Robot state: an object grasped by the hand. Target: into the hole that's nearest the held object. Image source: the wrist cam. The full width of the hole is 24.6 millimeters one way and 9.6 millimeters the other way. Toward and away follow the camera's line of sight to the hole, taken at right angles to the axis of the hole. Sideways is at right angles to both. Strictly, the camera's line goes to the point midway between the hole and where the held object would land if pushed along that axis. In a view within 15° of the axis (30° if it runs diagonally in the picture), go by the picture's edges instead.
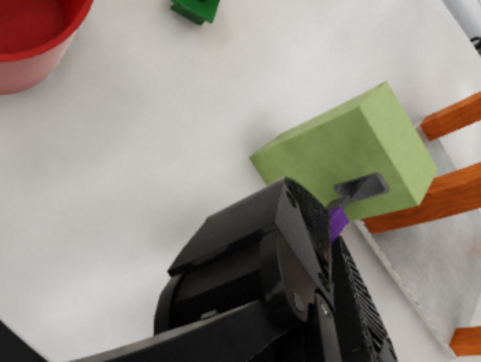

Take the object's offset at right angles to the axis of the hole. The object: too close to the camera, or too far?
Too far
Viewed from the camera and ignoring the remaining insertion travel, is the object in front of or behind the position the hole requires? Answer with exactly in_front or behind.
behind
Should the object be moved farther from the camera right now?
No
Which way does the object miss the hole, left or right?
left
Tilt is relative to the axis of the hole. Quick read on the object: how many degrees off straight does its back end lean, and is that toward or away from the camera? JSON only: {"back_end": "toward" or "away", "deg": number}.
{"back_end": "toward", "deg": 5}
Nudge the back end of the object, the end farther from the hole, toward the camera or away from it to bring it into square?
Away from it
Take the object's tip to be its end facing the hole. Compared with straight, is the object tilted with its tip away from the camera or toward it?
It's tilted with its tip away from the camera.
